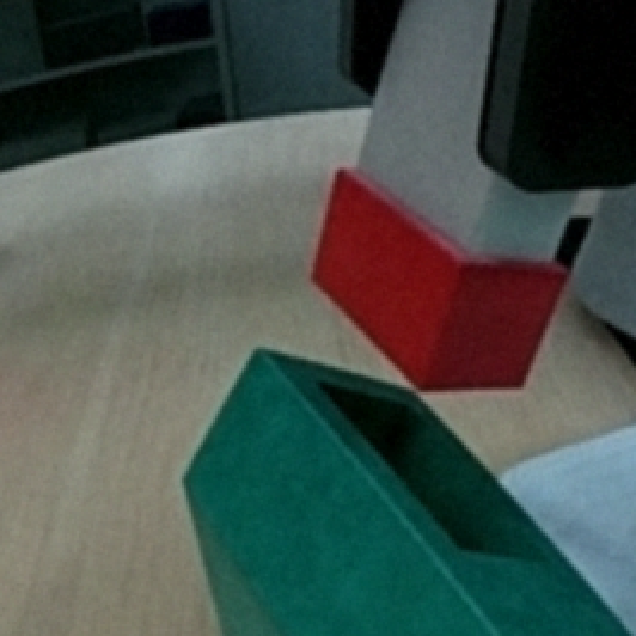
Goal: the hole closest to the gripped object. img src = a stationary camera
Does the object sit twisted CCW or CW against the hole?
It sits twisted 4.8° CW.

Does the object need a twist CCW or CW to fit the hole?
It needs a 4.8° twist CCW.

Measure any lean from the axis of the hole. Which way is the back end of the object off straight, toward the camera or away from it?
Toward the camera, by 14.3°.

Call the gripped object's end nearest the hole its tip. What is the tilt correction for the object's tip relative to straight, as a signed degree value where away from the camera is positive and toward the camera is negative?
-14.3°

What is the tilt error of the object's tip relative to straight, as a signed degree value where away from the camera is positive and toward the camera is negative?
+14.3°

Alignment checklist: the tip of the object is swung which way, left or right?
right

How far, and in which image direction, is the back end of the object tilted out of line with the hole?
15.5° to the left

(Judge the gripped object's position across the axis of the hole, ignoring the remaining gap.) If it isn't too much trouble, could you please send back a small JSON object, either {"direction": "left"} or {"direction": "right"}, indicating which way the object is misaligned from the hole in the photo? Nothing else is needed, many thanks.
{"direction": "left"}

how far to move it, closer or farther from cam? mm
closer, 8 mm
